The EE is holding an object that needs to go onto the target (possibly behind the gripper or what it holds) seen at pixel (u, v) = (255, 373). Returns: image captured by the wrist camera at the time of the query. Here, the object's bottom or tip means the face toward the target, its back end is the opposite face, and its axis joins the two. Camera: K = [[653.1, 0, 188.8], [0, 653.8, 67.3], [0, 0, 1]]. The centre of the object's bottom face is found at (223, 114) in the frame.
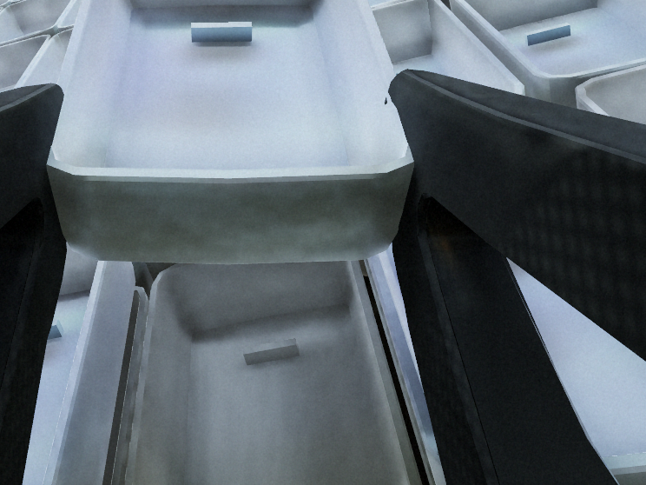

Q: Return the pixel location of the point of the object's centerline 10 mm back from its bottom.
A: (223, 59)

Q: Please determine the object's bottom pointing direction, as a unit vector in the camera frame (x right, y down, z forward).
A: [0.03, 0.80, 0.60]

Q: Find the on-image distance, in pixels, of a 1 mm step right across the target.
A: 6.6

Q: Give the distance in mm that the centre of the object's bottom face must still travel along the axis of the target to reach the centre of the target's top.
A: 37.7 mm

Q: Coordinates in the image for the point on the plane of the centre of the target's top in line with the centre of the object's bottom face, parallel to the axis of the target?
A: (283, 303)

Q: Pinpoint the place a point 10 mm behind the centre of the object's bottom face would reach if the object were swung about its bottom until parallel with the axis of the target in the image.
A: (204, 54)

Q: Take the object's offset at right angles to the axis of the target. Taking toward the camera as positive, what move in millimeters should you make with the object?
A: 11.8 mm

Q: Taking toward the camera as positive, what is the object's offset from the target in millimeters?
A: -11.8 mm

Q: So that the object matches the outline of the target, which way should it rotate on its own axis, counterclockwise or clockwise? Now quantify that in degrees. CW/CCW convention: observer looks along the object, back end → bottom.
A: Counterclockwise, 1°

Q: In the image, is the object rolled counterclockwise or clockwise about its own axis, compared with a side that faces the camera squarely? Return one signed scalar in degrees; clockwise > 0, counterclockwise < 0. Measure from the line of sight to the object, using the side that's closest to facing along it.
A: -1

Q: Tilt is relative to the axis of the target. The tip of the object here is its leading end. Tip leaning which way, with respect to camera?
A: Away from the camera.

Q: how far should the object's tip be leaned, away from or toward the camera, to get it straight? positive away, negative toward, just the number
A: -16°

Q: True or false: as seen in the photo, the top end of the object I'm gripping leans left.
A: False
